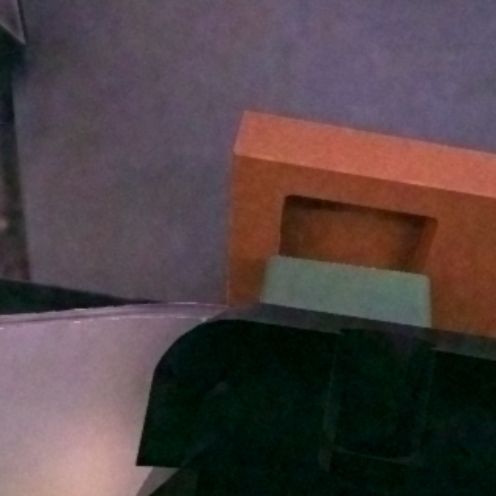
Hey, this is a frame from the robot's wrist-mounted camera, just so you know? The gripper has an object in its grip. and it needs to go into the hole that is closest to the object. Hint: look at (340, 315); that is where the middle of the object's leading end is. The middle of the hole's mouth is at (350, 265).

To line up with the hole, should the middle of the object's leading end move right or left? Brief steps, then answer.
Leading end at (340, 315), hole at (350, 265)
Gap along the axis ≈ 16.6 mm
Pushed straight in, it lands at (342, 270)
Its miss has a component of 7.0 px left
Scale that way ≈ 3.8 px/mm
Offset = 7.0 / 3.8 = 1.8 mm
Answer: Right

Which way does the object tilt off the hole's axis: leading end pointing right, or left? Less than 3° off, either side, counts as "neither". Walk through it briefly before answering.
Leading end at (340, 315)
10 mm back along its center line: (338, 348)
If it were straight, that would be at (339, 345)
The difference has a component of 0.9 px left
At about 4.24 px/mm, that's 0.9 / 4.24 = 0.2 mm
Its back end leans asin(0.2 / 10) = 1° that way, so its leading end points right
Answer: neither

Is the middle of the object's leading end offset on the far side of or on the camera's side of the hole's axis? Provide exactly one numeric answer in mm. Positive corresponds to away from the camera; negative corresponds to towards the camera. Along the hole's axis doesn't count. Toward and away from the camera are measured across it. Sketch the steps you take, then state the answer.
Leading end at (340, 315), hole at (350, 265)
Gap along the axis ≈ 16.6 mm
Pushed straight in, it lands at (342, 270)
Its miss has a component of 5.6 px away from the camera
Scale that way ≈ 2.87 px/mm
Offset = 5.6 / 2.87 = 2.0 mm
Answer: +2.0

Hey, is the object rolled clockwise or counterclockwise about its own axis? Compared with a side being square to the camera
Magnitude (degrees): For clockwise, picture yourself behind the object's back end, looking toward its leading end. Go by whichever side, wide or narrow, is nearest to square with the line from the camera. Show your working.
Across its leading end, its midline runs from (265, 305) to (414, 324)
Square to the camera, that would run from (265, 309) to (415, 321)
So it's rolled about 4° clockwise
Answer: Clockwise, 4°

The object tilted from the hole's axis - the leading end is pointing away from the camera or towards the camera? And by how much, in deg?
Towards, 6°

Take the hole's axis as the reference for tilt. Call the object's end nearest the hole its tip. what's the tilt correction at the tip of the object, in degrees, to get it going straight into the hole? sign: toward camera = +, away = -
-6°
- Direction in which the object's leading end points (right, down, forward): [0.04, -0.79, 0.62]
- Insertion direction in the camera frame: [0.01, -0.72, 0.69]
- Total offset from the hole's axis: 2.7 mm
